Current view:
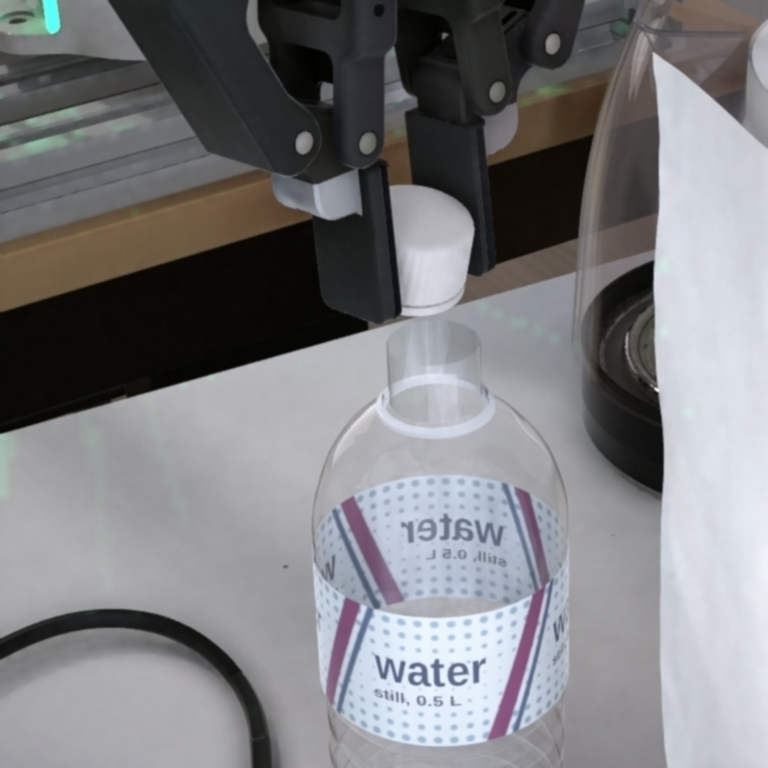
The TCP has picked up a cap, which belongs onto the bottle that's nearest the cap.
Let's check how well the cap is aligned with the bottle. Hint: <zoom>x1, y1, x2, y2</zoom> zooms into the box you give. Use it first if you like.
<zoom>280, 160, 520, 400</zoom>
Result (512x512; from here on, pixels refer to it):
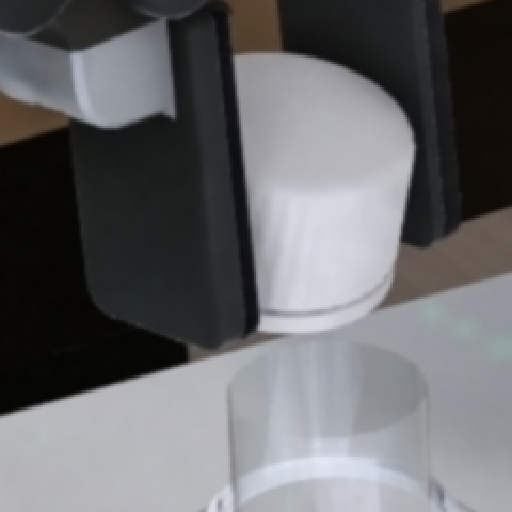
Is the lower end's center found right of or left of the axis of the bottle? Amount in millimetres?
5.8 mm left
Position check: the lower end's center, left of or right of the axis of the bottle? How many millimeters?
5.8 mm left
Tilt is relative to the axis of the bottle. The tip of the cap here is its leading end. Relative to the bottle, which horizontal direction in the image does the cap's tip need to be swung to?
Right
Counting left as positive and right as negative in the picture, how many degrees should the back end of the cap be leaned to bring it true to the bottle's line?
10°
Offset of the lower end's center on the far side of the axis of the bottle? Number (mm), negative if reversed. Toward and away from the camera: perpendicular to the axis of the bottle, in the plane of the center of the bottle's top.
+3.4
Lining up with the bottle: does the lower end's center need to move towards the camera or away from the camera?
Towards
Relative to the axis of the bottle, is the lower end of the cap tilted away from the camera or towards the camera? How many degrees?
10° away
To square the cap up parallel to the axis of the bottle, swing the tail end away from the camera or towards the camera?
Away
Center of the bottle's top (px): (326, 388)
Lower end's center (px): (268, 255)
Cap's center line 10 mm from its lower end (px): (281, 181)
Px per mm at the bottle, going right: 9.1
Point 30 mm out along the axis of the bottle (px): (318, 144)
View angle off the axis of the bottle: 61°
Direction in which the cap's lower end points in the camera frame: [-0.13, 0.76, 0.63]
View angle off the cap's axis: 53°
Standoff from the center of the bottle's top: 15.1 mm
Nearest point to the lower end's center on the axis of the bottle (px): (322, 267)
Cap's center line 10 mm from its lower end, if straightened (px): (265, 173)
